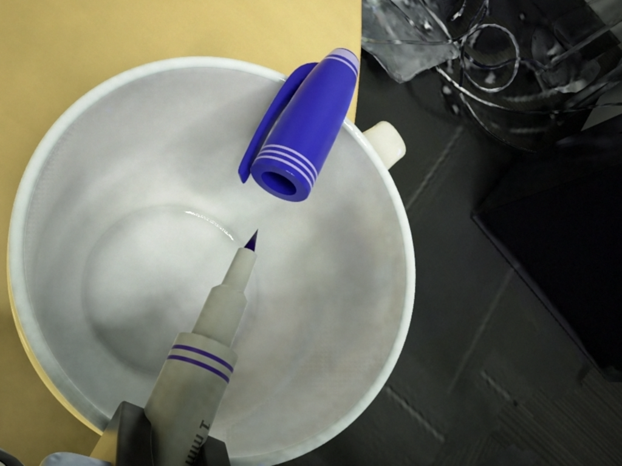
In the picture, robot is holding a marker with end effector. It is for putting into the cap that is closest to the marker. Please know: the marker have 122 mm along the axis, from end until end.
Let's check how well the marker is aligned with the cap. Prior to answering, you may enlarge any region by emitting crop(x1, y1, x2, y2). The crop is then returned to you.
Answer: crop(140, 130, 350, 340)
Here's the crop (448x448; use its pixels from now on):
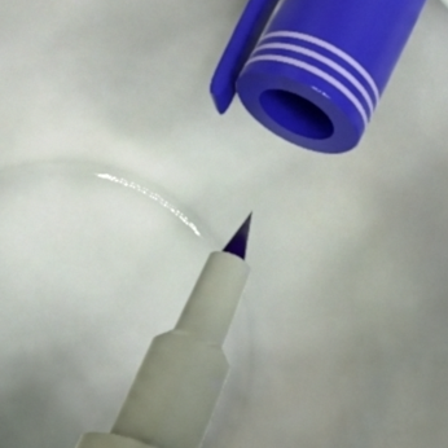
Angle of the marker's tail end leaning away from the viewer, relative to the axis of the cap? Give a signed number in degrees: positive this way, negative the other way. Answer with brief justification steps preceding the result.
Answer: Leading end at [252, 210]
30 mm back along its center line: [162, 423]
If it were straight, that would be at [141, 420]
The difference has a component of 4.5 px toward the viewer
At about 1.69 px/mm, that's 4.5 / 1.69 = 2.7 mm
Its tail end leans asin(2.7 / 30) = 5° that way, so its leading end points away from the viewer
Final answer: -5
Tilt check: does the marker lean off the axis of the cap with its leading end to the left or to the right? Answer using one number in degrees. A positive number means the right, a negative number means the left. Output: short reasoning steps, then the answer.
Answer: Leading end at [252, 210]
30 mm back along its center line: [162, 423]
If it were straight, that would be at [141, 420]
The difference has a component of 19.9 px to the right
At about 8.59 px/mm, that's 19.9 / 8.59 = 2.3 mm
Its tail end leans asin(2.3 / 30) = 4° that way, so its leading end points to the left
Final answer: -4
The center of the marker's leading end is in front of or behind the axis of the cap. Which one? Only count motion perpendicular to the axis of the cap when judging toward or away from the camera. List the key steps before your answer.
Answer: Leading end at [252, 210], cap at [296, 114]
Gap along the axis ≈ 15.6 mm
Pushed straight in, it lands at [304, 112]
Its miss has a component of 5.4 px toward the viewer
Scale that way ≈ 3.34 px/mm
Offset = 5.4 / 3.34 = 1.6 mm
Final answer: in front
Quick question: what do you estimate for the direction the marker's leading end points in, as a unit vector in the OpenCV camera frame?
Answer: [0.31, -0.83, 0.47]
